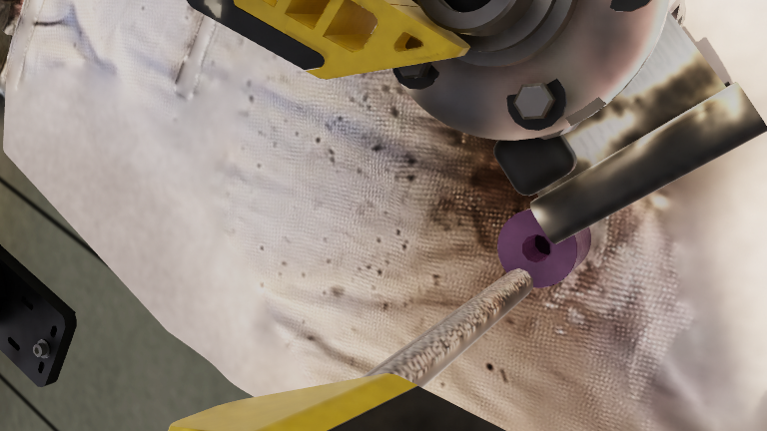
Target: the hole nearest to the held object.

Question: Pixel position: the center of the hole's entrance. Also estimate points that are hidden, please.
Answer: (536, 248)
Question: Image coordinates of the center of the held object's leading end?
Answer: (520, 281)
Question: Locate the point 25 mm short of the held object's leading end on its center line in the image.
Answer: (502, 296)
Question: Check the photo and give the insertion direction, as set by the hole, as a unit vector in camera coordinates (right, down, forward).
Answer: [0.44, -0.08, 0.89]
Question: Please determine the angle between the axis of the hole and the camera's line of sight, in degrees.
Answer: 15°
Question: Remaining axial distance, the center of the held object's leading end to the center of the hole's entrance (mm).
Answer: Unclear from nearly end-on: roughly 4 to 34 mm. A look from the side would settle it.
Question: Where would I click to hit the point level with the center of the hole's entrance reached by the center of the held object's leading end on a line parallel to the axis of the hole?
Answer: (534, 271)
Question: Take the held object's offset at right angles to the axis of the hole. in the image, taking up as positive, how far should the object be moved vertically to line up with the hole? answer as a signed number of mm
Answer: +11 mm
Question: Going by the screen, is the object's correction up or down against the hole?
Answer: The correction is up on the screen.
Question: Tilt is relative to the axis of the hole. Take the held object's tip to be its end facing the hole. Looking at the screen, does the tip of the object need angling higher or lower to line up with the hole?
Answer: Lower
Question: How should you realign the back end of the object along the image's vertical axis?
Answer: Tilt it up
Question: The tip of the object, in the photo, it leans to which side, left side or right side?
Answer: right
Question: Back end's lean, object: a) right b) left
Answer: b
